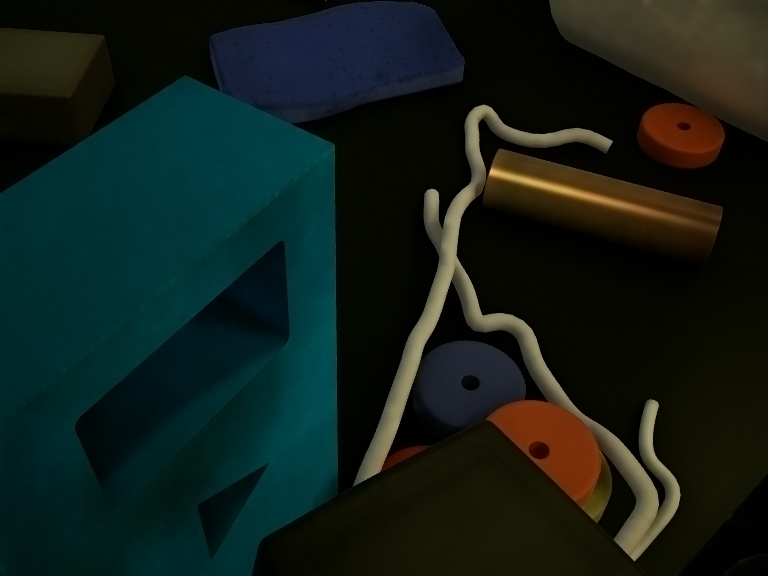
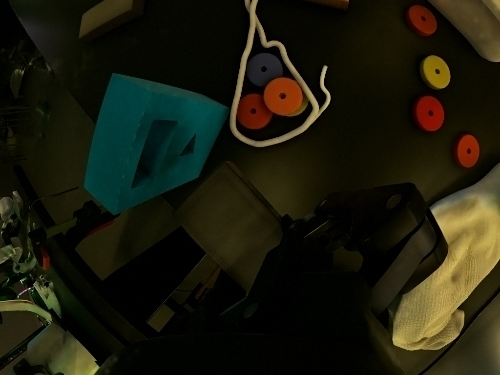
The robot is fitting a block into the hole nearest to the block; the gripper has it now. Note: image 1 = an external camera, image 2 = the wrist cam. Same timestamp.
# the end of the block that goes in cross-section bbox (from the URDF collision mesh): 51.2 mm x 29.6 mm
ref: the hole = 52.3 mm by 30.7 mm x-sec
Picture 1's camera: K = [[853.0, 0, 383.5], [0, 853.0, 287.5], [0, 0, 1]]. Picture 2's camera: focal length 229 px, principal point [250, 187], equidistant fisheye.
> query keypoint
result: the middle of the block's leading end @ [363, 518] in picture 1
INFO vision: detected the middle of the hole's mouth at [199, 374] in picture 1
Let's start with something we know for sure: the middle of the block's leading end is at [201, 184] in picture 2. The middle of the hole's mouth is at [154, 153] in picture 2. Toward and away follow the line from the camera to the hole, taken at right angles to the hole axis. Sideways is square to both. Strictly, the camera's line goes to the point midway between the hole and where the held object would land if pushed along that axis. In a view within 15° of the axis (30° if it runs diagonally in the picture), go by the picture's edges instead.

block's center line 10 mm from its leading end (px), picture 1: [399, 562]
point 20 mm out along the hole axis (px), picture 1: [283, 427]
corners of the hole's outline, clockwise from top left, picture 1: [73, 422], [284, 237], [291, 339], [112, 517]
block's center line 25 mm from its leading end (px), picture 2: [225, 211]
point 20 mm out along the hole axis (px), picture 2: [175, 167]
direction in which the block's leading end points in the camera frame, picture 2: [-0.67, -0.74, -0.02]
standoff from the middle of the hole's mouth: 40.1 mm
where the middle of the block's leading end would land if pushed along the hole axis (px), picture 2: [158, 156]
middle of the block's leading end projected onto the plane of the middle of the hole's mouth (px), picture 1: [192, 406]

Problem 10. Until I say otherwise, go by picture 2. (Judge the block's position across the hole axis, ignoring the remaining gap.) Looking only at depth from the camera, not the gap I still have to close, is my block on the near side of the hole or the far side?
It's on the far side.

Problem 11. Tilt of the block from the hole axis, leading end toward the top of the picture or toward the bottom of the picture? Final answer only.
up

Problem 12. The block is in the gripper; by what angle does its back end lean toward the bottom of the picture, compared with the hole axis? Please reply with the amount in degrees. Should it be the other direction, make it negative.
16

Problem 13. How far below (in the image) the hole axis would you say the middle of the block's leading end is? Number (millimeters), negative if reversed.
0.2

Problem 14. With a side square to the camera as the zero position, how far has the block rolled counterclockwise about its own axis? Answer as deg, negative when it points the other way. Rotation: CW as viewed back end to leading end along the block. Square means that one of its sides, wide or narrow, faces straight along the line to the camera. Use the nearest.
16

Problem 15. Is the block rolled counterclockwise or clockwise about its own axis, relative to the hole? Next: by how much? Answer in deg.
13° clockwise

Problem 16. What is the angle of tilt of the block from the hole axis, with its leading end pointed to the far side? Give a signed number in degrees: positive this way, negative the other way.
-9

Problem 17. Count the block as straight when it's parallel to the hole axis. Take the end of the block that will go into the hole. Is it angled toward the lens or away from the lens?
Toward the lens

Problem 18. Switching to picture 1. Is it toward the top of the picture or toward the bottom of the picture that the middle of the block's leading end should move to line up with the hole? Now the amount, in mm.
5.8 mm up

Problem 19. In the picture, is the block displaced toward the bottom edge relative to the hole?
Yes
